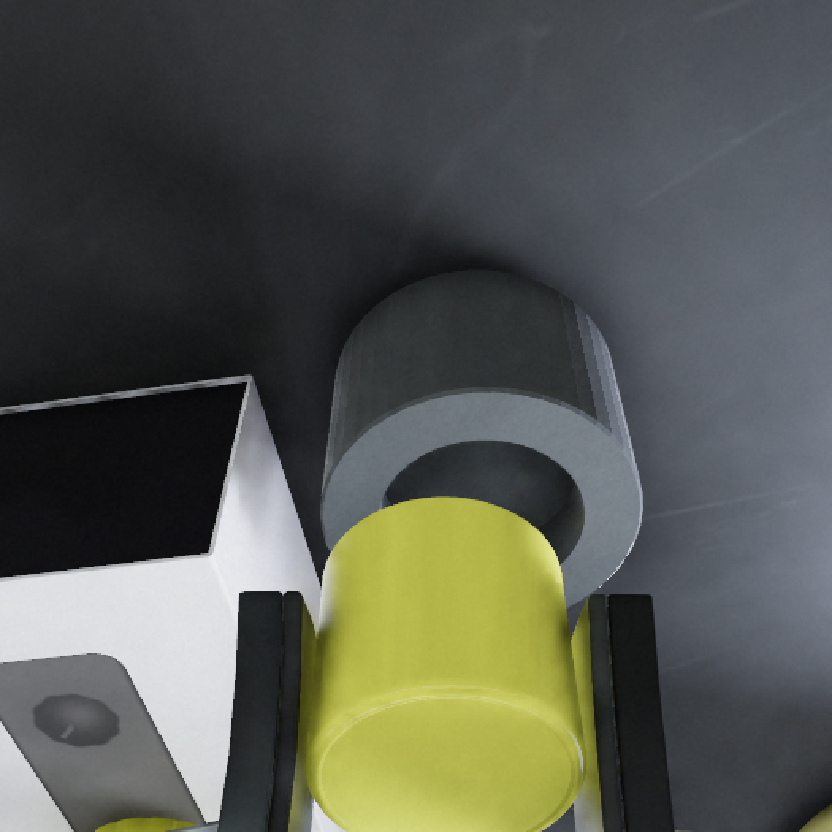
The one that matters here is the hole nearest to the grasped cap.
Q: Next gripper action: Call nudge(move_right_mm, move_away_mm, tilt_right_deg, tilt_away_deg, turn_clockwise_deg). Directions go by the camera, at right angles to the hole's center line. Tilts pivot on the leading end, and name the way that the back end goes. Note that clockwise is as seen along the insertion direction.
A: nudge(5.8, 12.6, 0, 1, 0)
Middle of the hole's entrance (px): x=481, y=521
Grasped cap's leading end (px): x=442, y=587
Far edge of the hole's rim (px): x=483, y=593
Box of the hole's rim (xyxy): [379, 440, 585, 593]
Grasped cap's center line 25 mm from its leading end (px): x=445, y=749
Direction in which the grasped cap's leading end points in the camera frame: [-0.02, -0.61, 0.79]
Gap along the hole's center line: 26.1 mm
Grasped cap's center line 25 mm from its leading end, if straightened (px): x=444, y=752
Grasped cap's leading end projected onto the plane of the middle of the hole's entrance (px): x=440, y=458
